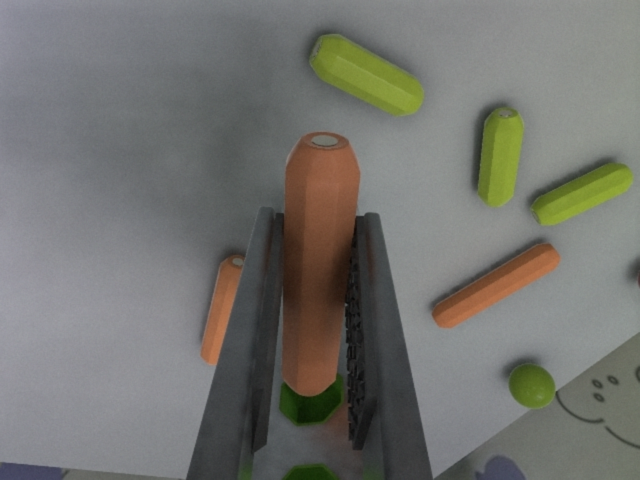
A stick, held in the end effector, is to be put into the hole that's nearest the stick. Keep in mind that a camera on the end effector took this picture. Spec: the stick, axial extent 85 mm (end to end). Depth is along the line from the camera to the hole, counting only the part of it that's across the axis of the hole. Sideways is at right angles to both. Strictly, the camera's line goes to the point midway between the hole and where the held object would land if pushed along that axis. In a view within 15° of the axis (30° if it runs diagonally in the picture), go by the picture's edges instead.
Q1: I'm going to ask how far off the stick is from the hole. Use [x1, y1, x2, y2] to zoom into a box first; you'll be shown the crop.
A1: [150, 190, 440, 480]
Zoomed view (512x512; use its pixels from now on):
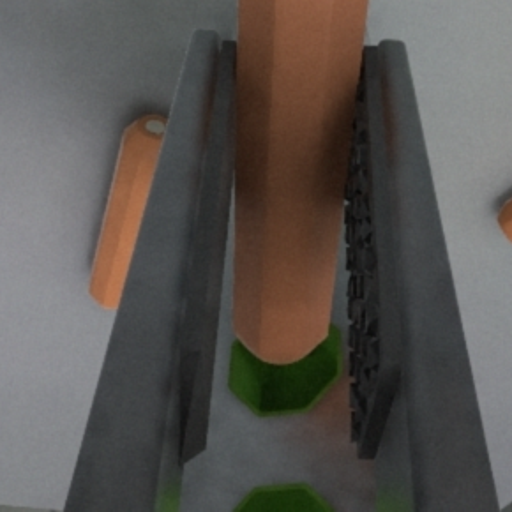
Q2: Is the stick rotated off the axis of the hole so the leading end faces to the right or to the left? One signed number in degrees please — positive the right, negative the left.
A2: -19
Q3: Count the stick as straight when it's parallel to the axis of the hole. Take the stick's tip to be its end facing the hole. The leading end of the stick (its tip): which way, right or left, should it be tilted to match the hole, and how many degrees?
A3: Right, 19°
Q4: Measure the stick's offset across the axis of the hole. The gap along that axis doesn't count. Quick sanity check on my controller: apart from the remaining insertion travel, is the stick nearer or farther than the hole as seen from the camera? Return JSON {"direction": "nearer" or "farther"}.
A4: {"direction": "farther"}
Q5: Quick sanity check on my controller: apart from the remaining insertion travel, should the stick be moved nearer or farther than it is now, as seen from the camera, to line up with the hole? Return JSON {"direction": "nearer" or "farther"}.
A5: {"direction": "nearer"}
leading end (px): (279, 340)
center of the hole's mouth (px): (284, 358)
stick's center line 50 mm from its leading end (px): (293, 127)
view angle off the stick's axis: 38 degrees
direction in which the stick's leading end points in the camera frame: [-0.06, 0.82, 0.57]
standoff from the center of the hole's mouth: 4.1 mm
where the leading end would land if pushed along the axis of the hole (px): (284, 351)
